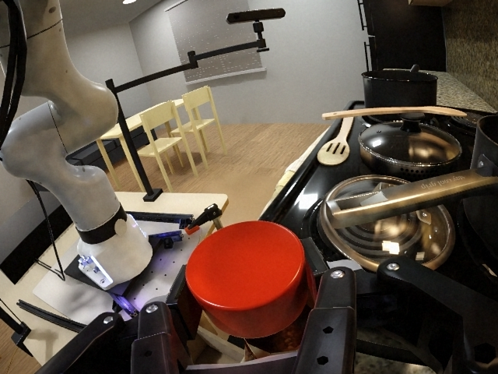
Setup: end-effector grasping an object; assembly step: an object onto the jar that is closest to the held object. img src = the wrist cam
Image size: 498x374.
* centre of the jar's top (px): [280, 311]
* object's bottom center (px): [255, 293]
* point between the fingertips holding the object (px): [249, 266]
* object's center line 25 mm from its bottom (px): [244, 263]
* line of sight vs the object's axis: 36°
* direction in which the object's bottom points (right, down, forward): [0.22, 0.83, 0.51]
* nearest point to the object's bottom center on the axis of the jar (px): [277, 300]
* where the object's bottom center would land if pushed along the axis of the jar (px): [259, 305]
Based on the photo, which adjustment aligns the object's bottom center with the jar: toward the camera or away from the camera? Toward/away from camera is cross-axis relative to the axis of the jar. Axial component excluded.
toward
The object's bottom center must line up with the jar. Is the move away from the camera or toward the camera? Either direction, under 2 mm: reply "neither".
toward
